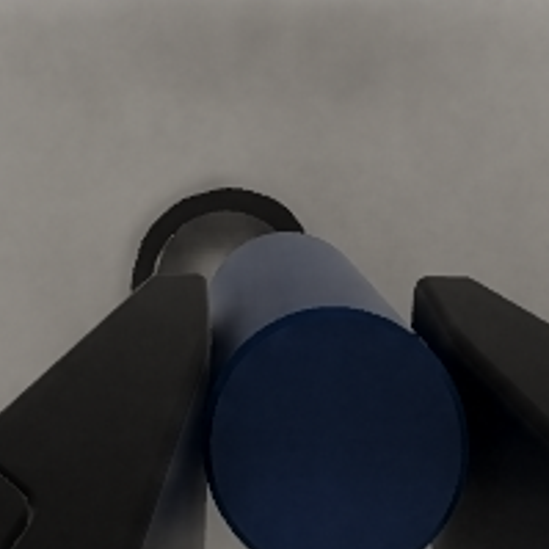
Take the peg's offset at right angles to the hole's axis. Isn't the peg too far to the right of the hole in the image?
Yes
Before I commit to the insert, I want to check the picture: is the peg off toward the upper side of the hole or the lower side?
It's off toward the lower side in the picture.
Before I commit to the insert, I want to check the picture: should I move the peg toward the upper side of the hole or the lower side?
Move it toward the upper side in the picture.
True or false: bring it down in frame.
False
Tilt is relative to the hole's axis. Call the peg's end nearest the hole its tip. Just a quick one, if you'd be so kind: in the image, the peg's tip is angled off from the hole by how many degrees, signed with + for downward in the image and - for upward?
-4°
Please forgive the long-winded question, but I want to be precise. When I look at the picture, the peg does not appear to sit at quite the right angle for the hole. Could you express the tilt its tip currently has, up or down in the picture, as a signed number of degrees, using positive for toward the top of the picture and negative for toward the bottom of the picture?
+4°
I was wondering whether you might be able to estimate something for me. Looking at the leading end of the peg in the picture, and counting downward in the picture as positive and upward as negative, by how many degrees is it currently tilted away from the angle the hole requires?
-4°
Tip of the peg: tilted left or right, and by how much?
Left by 2°
